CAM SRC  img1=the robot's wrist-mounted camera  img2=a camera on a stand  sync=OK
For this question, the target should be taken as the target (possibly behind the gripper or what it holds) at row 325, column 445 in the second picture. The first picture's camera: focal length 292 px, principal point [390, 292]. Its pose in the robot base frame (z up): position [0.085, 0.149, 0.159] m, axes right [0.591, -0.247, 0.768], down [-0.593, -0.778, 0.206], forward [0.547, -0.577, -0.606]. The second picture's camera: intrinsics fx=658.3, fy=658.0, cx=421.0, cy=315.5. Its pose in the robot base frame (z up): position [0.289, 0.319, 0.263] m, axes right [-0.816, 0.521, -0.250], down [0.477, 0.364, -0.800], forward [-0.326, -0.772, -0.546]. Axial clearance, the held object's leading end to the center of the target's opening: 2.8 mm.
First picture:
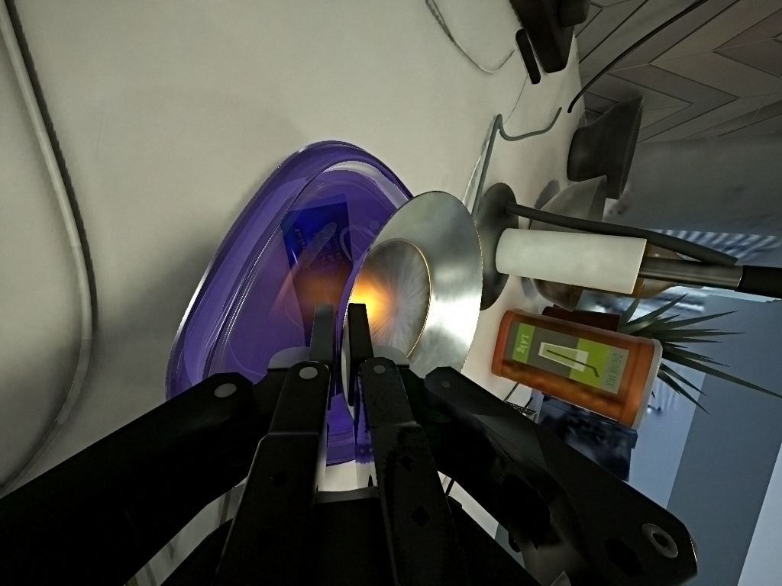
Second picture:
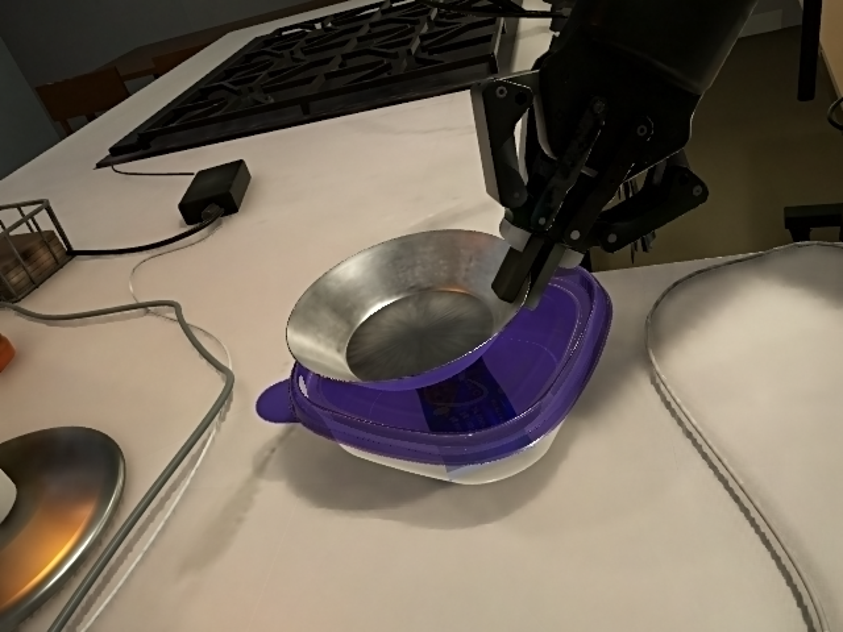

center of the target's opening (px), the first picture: [370, 327]
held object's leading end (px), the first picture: [392, 309]
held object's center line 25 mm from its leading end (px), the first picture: [427, 318]
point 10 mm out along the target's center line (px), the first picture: [383, 332]
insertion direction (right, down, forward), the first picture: [-0.77, -0.21, 0.61]
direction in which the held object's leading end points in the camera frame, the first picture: [-0.78, -0.18, 0.60]
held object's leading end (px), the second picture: [418, 336]
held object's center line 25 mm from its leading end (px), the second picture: [406, 300]
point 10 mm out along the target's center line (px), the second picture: [441, 310]
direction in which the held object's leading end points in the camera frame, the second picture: [0.26, 0.78, 0.56]
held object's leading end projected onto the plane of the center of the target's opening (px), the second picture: [420, 340]
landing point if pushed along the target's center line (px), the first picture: [388, 307]
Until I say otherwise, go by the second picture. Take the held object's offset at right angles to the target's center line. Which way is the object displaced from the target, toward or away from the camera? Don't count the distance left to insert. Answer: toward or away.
toward
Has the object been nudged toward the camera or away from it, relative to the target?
Toward it
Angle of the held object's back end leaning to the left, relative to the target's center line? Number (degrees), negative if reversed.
1
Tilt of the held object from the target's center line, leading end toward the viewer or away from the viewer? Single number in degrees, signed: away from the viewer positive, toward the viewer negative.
1
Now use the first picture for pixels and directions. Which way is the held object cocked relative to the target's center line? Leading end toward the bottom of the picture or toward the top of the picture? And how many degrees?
down, 1°
